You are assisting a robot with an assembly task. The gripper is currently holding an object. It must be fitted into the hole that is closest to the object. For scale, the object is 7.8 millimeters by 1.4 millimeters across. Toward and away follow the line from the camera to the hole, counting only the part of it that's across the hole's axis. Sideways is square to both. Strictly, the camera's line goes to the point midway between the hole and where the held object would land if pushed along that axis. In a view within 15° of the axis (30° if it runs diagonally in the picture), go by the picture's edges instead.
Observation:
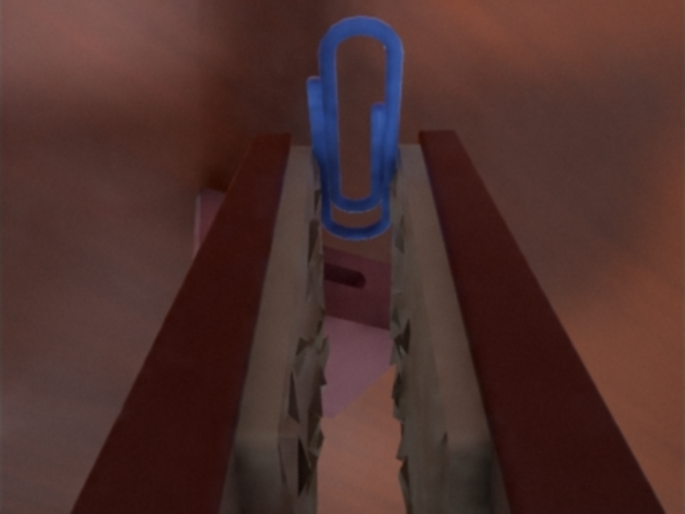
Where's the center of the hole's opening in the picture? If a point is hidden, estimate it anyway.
(331, 272)

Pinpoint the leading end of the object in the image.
(356, 237)

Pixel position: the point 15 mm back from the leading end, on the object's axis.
(354, 140)

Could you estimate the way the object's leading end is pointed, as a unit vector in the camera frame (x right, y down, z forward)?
[0.03, 0.56, 0.83]

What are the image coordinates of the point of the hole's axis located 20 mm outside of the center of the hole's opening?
(419, 162)

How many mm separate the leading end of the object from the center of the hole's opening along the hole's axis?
7.0 mm

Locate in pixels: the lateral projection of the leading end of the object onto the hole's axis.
(358, 239)

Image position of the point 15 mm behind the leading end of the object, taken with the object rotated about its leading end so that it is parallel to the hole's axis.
(427, 147)

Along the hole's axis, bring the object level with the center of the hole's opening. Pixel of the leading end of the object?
(330, 271)

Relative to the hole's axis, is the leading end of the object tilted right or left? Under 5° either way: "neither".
right

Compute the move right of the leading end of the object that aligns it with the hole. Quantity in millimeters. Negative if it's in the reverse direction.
+0.3

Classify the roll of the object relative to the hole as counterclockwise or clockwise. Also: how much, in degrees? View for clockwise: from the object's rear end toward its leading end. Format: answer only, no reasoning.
0°

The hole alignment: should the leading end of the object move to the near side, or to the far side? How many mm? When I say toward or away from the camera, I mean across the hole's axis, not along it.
0.0 mm

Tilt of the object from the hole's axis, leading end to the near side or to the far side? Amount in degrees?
far side, 16°

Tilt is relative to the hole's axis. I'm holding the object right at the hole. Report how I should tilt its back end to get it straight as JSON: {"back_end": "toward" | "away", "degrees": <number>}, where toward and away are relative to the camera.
{"back_end": "away", "degrees": 16}

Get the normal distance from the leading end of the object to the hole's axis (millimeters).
0.3 mm
